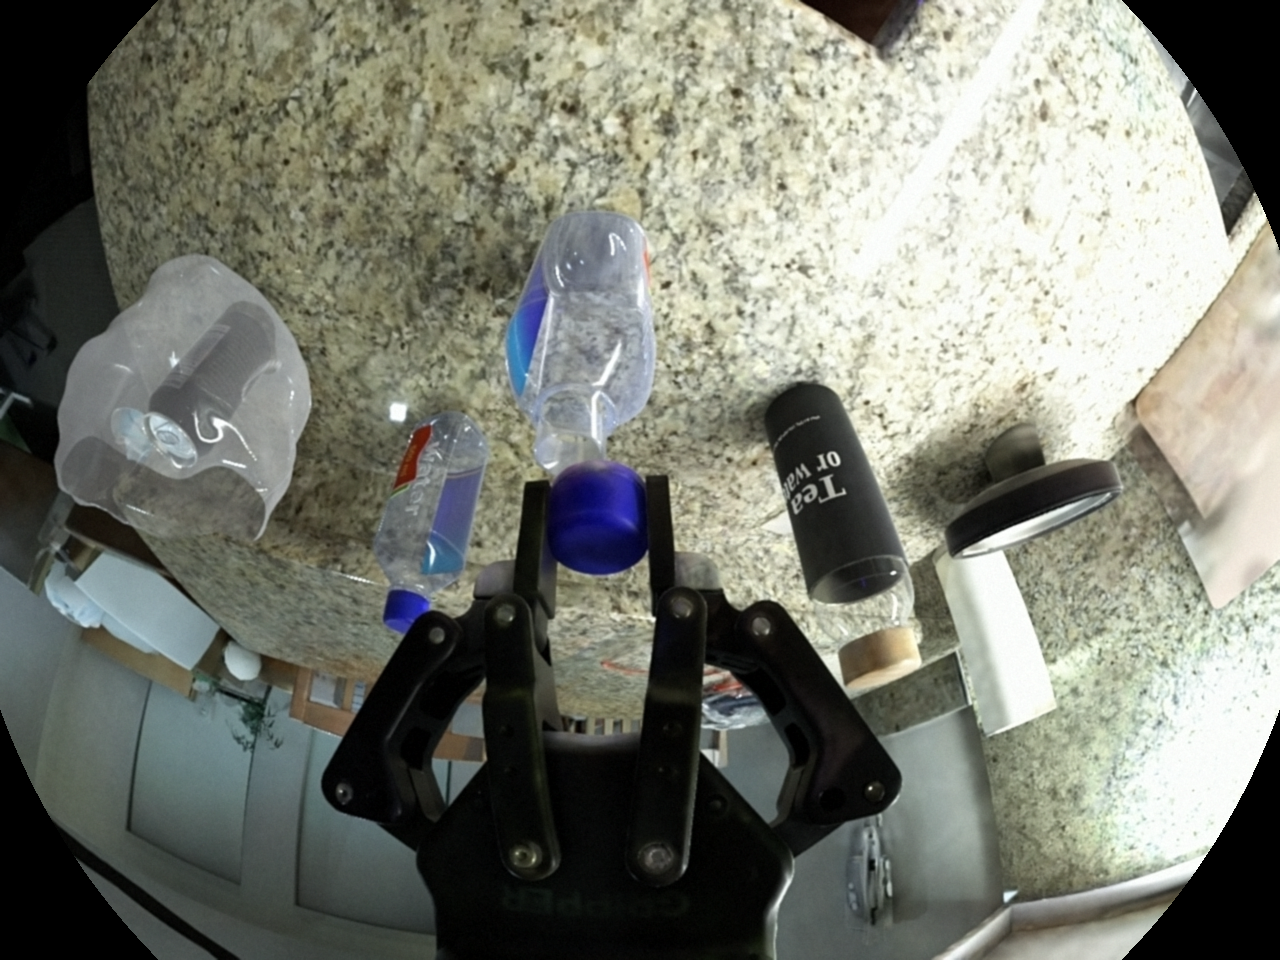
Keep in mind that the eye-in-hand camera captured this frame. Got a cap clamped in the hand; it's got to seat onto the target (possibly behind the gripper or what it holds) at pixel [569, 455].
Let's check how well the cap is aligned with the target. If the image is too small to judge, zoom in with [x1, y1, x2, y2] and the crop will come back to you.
[470, 370, 700, 600]
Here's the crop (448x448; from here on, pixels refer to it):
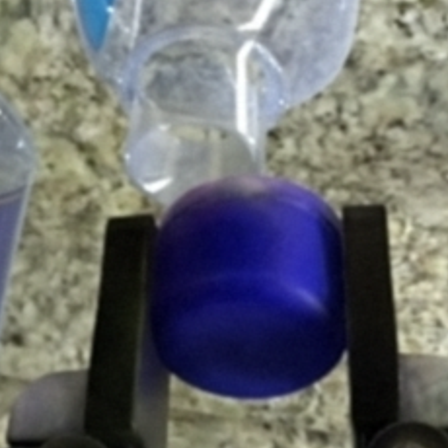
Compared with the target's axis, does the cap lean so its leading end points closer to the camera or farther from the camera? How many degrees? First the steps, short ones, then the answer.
If it were straight, the cap would be seen about 52° from end-on
It's seen about 47° from end-on
Its tail end leans 52 - 47 = 5° closer to the camera, so its leading end points farther from the camera
=> Farther, 5°
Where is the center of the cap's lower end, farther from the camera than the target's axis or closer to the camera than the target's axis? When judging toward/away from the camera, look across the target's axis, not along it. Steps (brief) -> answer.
Leading end at (251, 244), target at (193, 166)
Gap along the axis ≈ 18.7 mm
Pushed straight on, it lands at (254, 159)
Its miss has a component of 10.5 px closer to the camera
Scale that way ≈ 3.85 px/mm
Offset = 10.5 / 3.85 = 2.7 mm
=> Closer
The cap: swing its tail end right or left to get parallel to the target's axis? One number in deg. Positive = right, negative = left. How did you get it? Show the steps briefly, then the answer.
Leading end at (251, 244)
20 mm back along its center line: (247, 343)
If it were straight, that would be at (248, 350)
The difference has a component of 1.9 px left
At about 6.74 px/mm, that's 1.9 / 6.74 = 0.3 mm
Its tail end leans asin(0.3 / 20) = 1° that way, so its leading end points right
=> +1
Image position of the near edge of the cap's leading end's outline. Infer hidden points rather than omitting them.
(258, 174)
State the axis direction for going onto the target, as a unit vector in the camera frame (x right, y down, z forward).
[-0.03, -0.77, 0.64]
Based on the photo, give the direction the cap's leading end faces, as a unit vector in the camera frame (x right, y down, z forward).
[-0.03, -0.70, 0.71]
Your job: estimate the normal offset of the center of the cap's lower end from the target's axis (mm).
10.9 mm
